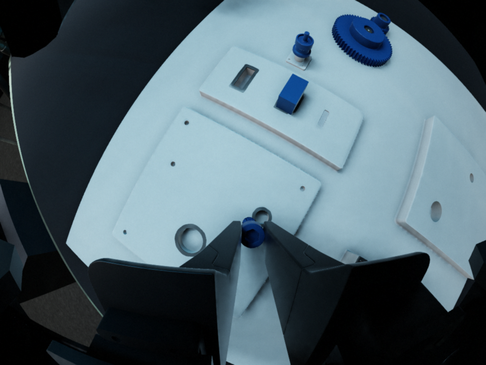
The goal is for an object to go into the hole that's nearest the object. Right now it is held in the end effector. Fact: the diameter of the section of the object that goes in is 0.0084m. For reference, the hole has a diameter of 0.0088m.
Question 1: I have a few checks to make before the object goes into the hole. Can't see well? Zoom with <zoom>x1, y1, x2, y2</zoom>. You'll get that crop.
<zoom>200, 180, 300, 280</zoom>
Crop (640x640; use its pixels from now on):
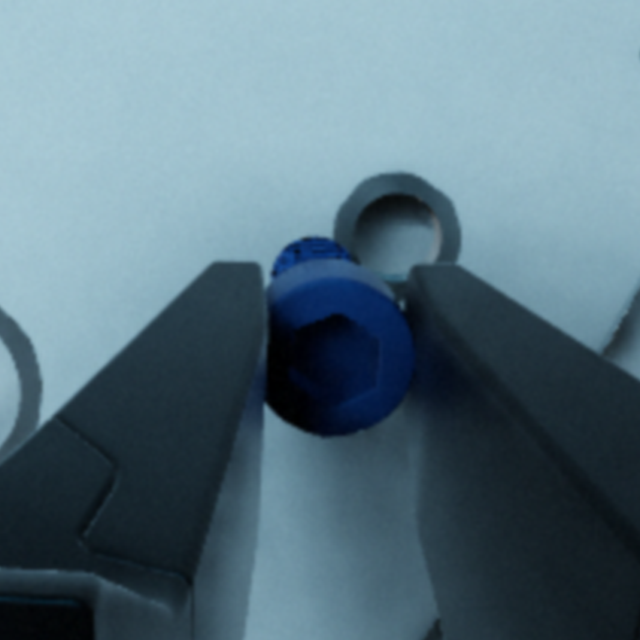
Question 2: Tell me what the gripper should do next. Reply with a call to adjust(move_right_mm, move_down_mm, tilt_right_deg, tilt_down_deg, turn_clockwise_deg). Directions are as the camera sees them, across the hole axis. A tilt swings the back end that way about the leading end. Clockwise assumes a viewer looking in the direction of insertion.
adjust(8.3, -3.6, -4, -7, 0)
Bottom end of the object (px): (313, 277)
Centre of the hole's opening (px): (397, 237)
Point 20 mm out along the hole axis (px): (409, 252)
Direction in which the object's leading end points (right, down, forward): [-0.03, -0.02, 1.00]
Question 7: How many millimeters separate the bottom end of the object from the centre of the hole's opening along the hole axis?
Hard to tell from nearly end-on: roughly 0 to 7 mm. A look from the side would help.
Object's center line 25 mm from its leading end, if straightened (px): (310, 305)
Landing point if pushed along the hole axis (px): (313, 274)
